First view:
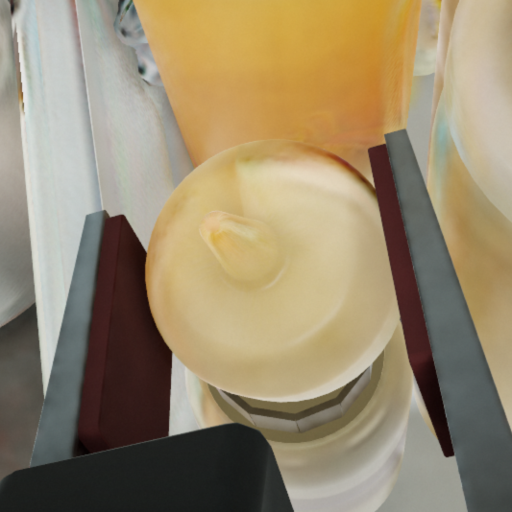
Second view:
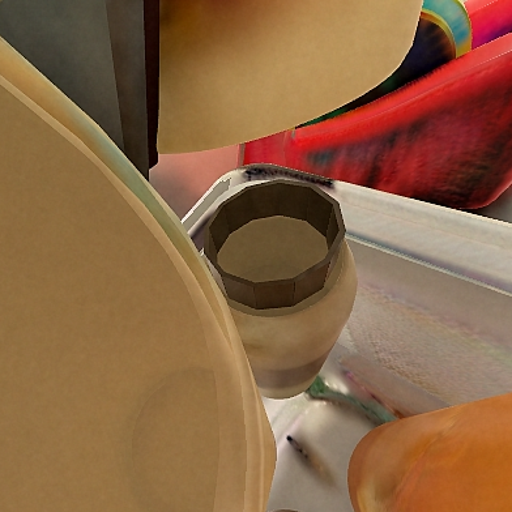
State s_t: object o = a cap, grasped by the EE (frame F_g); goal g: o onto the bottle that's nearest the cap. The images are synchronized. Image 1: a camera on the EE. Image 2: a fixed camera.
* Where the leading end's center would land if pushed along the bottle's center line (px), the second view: [257, 234]
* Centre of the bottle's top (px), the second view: [268, 228]
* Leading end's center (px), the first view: [285, 276]

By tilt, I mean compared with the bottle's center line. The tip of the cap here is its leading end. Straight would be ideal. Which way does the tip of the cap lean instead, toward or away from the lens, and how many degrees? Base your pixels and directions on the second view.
Toward the lens, 13°

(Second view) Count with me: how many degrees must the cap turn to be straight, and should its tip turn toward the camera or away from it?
13 degrees, away from the camera.
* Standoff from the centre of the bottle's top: 35 mm
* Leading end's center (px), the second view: [244, 92]

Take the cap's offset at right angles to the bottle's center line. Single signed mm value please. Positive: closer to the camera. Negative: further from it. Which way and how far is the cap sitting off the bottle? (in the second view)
2

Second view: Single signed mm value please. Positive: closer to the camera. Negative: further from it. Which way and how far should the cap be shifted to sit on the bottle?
-2
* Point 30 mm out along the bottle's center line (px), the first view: [271, 282]
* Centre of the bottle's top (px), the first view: [286, 330]
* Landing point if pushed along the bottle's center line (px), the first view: [301, 333]
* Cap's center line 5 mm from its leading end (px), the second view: [240, 52]
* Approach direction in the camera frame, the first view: [0.12, 0.46, 0.88]
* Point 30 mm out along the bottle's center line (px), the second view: [262, 113]

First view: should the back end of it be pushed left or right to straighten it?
right

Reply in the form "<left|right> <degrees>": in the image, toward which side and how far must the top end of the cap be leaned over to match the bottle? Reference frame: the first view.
right 11

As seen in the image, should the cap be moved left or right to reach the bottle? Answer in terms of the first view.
Left

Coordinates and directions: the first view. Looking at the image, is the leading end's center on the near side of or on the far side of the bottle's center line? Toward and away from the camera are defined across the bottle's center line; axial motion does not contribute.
Near side

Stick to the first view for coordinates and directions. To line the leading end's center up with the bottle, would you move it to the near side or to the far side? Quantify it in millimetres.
Far side, 1 mm
